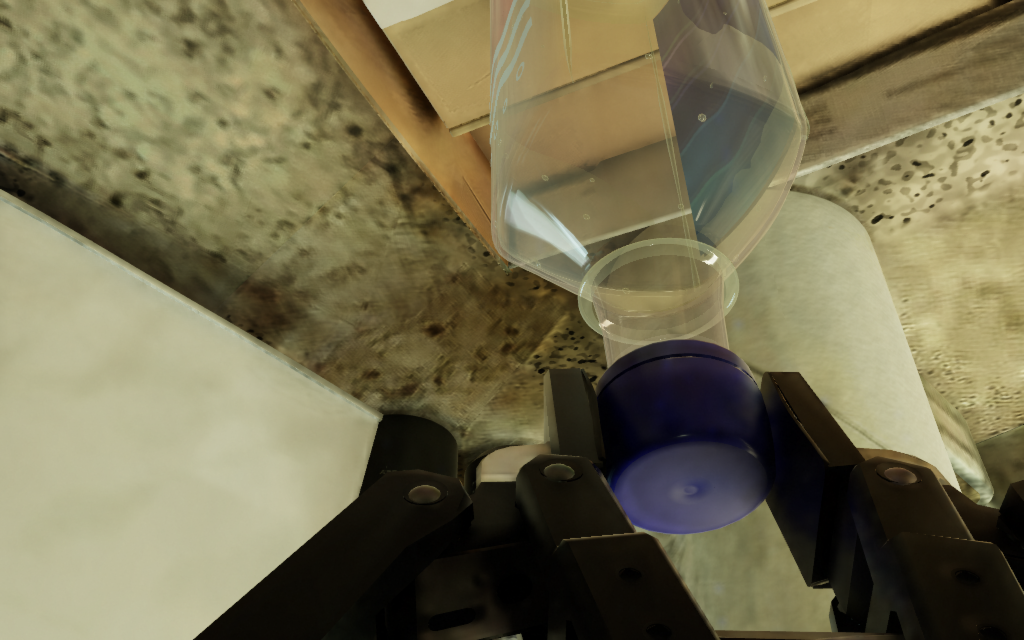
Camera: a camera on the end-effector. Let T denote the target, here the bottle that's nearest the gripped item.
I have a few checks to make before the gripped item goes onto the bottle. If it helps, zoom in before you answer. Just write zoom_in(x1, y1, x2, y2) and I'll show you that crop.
zoom_in(510, 270, 830, 590)
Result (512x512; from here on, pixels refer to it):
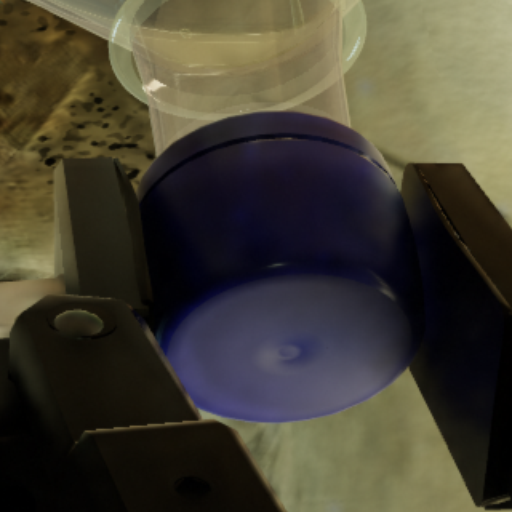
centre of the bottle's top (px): (255, 162)
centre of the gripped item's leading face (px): (260, 199)
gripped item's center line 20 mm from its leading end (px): (286, 338)
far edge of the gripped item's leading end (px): (273, 279)
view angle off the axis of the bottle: 55.3 deg
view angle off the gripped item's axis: 48.3 deg
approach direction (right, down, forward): [-0.02, -0.78, 0.63]
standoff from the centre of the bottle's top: 4.7 mm
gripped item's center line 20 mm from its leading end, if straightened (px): (284, 354)
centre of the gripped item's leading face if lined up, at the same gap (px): (260, 195)
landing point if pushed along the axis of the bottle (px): (255, 165)
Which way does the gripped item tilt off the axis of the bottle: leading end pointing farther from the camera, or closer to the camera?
farther
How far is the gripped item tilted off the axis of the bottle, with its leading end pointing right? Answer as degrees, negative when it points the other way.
-1.1
